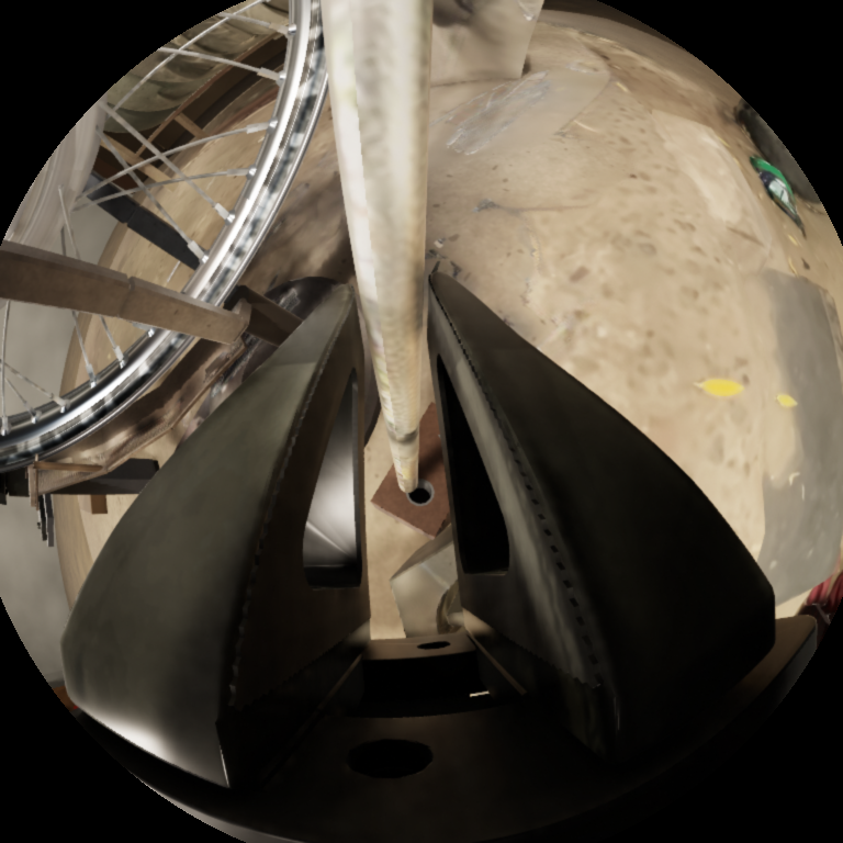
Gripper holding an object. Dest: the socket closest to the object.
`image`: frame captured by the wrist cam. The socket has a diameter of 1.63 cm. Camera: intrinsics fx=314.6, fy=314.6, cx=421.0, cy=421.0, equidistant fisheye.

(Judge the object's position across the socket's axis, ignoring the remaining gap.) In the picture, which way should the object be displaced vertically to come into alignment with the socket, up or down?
Down
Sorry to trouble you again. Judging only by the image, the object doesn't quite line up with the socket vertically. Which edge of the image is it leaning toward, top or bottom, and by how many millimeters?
Top, 6 mm
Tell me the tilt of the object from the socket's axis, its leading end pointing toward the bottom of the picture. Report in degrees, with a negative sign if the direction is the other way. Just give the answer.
-0.6
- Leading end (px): x=408, y=483
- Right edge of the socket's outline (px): x=431, y=492
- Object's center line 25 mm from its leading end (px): x=407, y=474
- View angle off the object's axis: 13.0°
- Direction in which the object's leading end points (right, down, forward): [-0.02, 0.41, 0.91]
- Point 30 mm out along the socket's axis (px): x=420, y=482
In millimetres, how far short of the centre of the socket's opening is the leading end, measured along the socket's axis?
Unclear when looking along the axis: probably 0 to 8 mm. A look from the side would settle it.
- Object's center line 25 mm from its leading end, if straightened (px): x=407, y=474
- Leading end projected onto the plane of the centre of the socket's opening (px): x=408, y=483
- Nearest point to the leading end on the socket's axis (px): x=420, y=492
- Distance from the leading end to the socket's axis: 10 mm
